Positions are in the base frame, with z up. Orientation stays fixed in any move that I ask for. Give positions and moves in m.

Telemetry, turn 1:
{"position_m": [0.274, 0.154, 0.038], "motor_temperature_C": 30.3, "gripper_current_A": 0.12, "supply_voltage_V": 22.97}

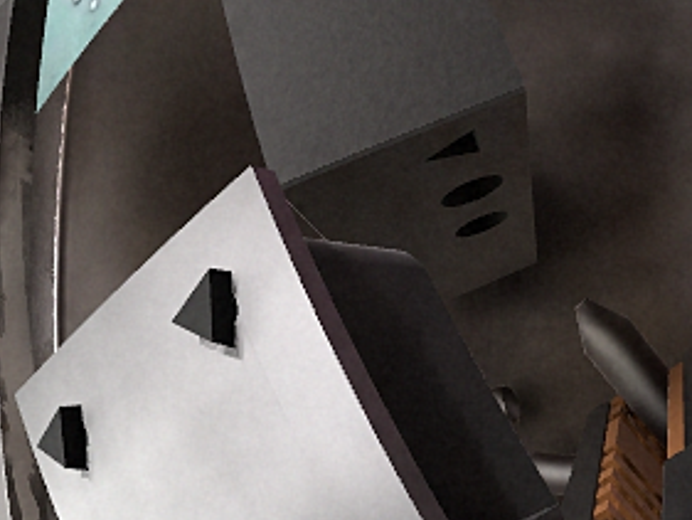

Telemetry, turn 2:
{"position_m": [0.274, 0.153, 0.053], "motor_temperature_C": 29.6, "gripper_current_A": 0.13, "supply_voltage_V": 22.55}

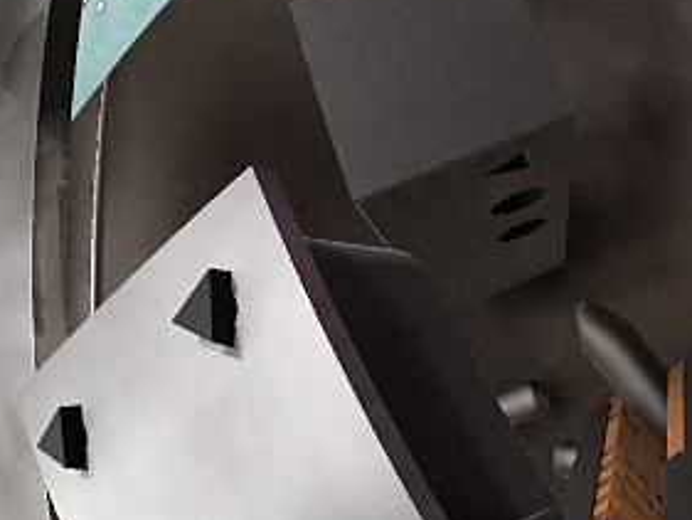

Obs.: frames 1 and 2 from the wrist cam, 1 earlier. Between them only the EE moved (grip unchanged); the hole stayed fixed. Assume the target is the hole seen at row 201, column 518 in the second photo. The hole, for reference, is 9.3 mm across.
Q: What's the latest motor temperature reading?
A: 29.6 C
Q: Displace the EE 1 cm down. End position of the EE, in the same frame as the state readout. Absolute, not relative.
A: [0.274, 0.153, 0.043]
